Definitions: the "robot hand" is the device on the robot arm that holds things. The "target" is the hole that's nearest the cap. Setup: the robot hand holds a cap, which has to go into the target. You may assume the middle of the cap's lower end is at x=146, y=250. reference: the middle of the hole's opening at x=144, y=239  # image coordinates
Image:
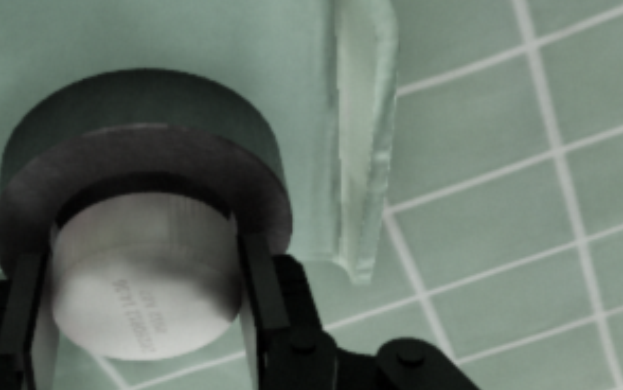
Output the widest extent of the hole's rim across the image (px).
187
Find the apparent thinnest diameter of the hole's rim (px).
127
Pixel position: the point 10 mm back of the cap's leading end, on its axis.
x=147, y=288
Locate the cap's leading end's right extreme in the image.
x=237, y=246
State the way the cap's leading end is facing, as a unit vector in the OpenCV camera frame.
[-0.09, -0.64, 0.76]
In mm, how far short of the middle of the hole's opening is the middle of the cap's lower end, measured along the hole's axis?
3.7 mm
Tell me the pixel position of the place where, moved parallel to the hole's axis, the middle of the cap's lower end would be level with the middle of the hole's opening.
x=146, y=238
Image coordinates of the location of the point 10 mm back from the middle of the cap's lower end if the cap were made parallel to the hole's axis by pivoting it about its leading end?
x=147, y=286
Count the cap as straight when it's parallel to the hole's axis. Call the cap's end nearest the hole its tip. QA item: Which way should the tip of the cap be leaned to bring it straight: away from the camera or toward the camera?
The tip should be leaned 5° away from the camera.
